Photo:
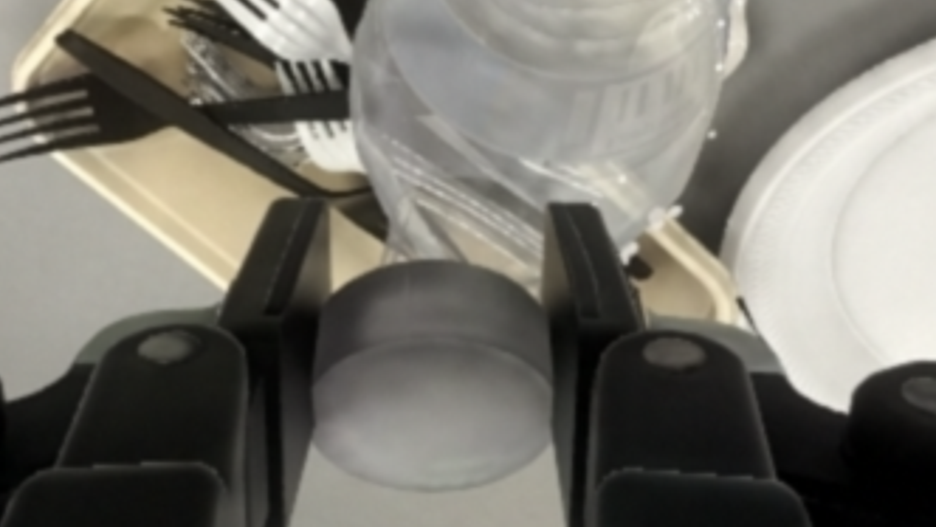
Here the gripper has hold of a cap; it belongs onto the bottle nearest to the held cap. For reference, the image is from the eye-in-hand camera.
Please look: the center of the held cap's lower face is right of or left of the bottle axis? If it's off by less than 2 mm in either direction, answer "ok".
ok

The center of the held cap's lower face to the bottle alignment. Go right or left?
Right

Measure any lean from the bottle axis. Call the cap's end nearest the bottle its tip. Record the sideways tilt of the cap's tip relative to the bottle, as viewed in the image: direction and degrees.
Left, 14.7°

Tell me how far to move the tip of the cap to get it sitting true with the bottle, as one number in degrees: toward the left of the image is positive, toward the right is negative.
-14.7°

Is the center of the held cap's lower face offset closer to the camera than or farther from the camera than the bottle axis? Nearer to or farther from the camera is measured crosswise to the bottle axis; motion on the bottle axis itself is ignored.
Closer

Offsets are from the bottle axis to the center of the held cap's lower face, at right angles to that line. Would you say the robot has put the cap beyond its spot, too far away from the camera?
No

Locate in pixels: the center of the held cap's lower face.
(432, 339)

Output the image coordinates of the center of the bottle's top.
(459, 293)

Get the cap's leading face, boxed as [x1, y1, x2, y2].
[310, 254, 552, 412]

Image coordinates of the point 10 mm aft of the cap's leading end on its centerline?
(431, 408)

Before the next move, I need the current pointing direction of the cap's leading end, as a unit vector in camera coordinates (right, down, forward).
[-0.01, -0.62, 0.79]

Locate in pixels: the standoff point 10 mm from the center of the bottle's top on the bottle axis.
(440, 352)

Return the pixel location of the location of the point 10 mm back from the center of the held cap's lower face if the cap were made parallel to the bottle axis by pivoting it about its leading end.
(409, 405)

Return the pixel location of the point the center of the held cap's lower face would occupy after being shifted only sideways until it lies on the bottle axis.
(441, 350)

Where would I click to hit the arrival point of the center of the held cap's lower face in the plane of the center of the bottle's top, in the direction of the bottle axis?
(451, 282)

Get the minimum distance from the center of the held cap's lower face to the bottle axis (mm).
2.1
